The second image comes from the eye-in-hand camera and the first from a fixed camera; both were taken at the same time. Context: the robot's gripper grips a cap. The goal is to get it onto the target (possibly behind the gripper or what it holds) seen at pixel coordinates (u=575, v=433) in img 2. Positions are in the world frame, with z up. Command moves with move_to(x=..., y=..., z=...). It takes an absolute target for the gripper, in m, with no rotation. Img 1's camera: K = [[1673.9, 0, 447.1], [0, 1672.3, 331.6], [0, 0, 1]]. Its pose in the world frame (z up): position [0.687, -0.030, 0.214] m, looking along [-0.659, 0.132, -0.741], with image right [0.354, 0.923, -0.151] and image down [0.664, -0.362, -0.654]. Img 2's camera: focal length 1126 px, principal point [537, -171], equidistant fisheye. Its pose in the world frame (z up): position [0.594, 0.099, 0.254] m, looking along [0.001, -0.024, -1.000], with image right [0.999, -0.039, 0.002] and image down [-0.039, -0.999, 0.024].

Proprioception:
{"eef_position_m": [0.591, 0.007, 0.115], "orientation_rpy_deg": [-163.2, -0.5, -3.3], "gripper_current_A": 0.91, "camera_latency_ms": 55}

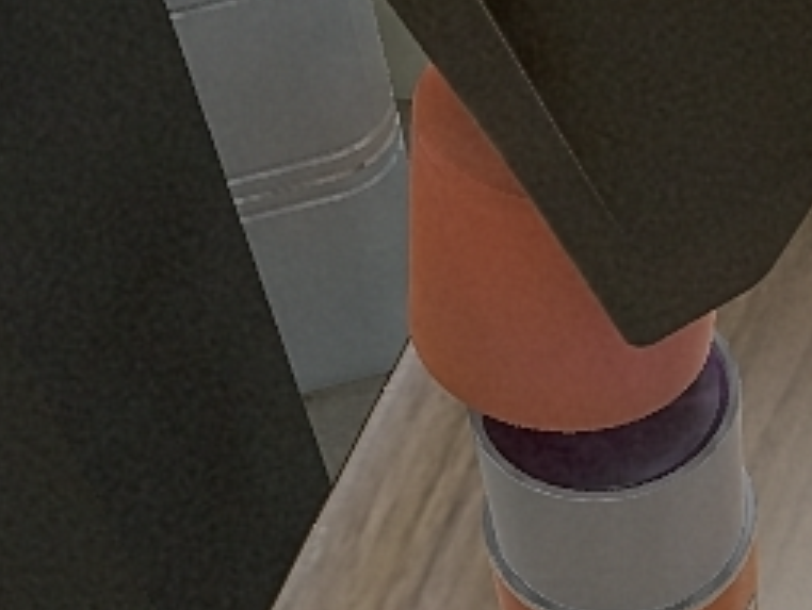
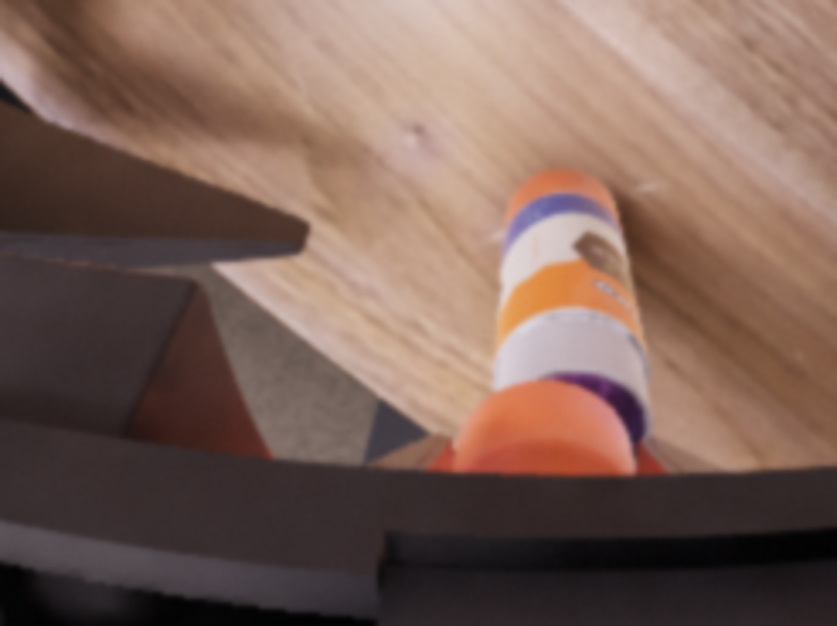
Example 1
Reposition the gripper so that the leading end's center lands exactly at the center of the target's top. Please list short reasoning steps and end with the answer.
Now at [0.591, 0.007, 0.115]
Move by [0.005, 0.001, -0.005]
x: 0.591 + 0.005 = 0.596
y: 0.007 + 0.001 = 0.008
z: 0.115 - 0.005 = 0.110
Answer: move_to(x=0.596, y=0.008, z=0.110)
